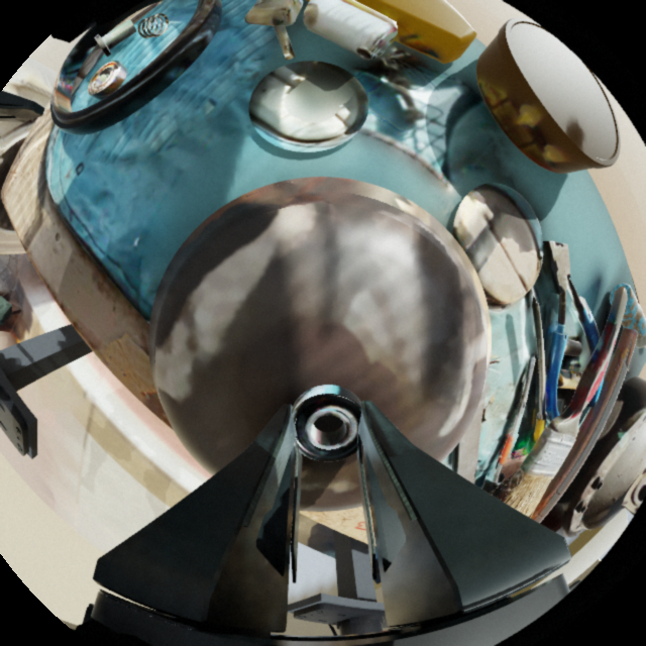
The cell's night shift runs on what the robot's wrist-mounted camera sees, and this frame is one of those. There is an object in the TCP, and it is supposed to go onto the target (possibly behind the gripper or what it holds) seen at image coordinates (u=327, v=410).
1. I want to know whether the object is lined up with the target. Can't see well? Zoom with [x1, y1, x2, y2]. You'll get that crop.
[230, 230, 530, 530]
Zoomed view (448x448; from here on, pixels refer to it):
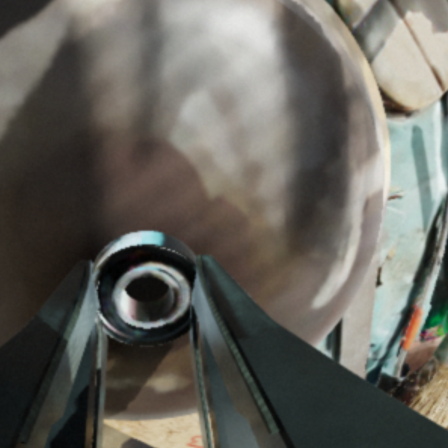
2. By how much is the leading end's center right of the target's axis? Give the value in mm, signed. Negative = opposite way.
0.1
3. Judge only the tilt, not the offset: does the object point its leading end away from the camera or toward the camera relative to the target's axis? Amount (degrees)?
Away, 5.0°
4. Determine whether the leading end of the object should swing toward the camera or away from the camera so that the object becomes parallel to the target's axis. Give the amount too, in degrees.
Toward, 5.0°
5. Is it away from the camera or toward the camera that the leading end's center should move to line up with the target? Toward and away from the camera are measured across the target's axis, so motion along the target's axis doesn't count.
Toward
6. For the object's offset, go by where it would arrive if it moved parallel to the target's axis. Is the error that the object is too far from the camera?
Yes
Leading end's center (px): (146, 281)
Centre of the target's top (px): (144, 269)
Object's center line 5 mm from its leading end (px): (146, 291)
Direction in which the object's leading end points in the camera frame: [-0.01, -0.14, 0.99]
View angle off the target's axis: 31.3°
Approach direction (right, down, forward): [-0.02, -0.22, 0.97]
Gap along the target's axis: 3.6 mm
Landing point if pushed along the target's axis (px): (145, 274)
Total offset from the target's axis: 1.4 mm
